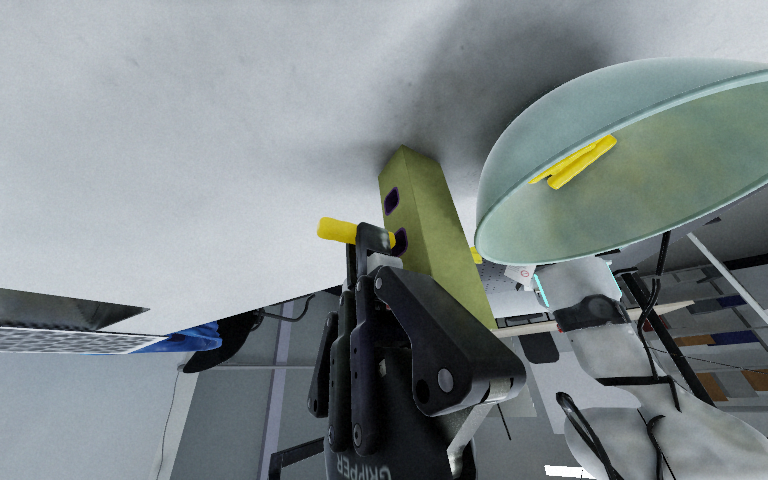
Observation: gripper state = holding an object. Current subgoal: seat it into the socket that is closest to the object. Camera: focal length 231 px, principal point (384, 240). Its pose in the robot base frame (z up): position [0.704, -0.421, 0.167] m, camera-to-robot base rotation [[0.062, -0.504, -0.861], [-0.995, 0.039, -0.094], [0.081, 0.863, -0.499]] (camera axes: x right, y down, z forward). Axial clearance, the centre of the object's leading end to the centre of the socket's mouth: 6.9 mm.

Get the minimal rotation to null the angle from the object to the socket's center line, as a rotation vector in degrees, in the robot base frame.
[-1, 1, 0]
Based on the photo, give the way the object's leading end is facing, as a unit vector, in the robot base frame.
[-0.47, -0.88, -0.02]
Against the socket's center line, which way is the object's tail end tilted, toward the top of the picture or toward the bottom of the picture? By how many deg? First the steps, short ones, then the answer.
Leading end at (392, 242)
50 mm back along its center line: (322, 227)
If it were straight, that would be at (323, 225)
The difference has a component of 1.7 px toward the bottom of the picture
At about 1.68 px/mm, that's 1.7 / 1.68 = 1.0 mm
Its tail end leans asin(1.0 / 50) = 1° that way, so its leading end points toward the top of the picture
Final answer: Down, 1°
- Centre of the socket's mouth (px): (398, 243)
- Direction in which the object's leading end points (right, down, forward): [0.85, 0.19, 0.50]
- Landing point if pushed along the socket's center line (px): (400, 244)
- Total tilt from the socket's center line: 1°
